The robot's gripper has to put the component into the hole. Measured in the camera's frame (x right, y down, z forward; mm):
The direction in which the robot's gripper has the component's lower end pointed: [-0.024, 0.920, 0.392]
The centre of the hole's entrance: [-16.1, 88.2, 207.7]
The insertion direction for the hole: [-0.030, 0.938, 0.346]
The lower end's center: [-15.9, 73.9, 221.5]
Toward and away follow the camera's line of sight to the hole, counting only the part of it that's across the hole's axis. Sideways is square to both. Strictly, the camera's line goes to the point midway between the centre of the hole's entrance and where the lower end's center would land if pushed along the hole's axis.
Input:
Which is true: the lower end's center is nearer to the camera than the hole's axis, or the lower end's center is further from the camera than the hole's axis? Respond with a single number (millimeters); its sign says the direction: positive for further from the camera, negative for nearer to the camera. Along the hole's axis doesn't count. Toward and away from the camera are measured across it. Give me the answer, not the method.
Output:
18
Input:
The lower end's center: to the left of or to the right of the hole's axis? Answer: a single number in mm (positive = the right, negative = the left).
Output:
1
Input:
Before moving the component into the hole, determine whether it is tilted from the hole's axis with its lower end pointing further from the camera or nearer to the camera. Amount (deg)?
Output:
3 degrees further
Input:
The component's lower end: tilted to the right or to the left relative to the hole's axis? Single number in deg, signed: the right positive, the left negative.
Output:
1
